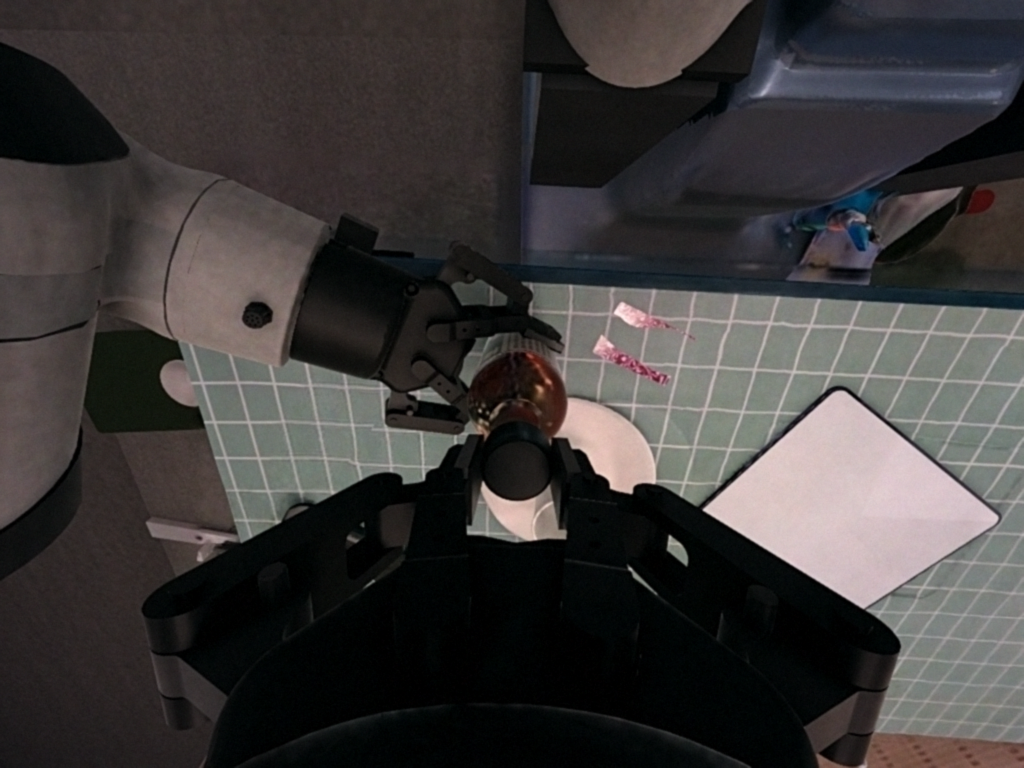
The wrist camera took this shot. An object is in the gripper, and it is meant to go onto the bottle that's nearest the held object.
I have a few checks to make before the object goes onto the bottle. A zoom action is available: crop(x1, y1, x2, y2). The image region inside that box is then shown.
crop(440, 370, 590, 520)
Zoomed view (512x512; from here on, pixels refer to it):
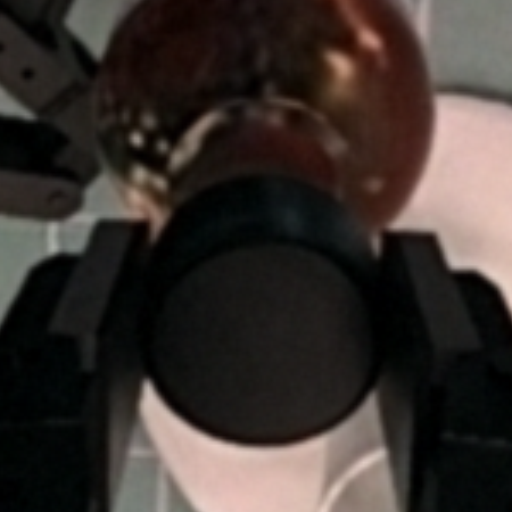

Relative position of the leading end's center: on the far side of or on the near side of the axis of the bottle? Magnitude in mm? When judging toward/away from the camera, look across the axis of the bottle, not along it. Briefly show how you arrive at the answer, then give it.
Leading end at (263, 280), bottle at (260, 234)
Gap along the axis ≈ 20.6 mm
Pushed straight on, it lands at (264, 205)
Its miss has a component of 29.1 px to the near side
Scale that way ≈ 5.93 px/mm
Offset = 29.1 / 5.93 = 4.9 mm
Final answer: Near side, 4.9 mm

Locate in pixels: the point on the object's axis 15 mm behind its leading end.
(262, 340)

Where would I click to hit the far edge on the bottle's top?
(258, 306)

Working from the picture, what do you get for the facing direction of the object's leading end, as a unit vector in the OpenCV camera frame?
[0.02, -0.30, 0.95]

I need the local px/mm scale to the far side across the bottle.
5.9

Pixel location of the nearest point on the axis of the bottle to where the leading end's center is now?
(258, 311)

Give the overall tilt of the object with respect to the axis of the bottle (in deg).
4°
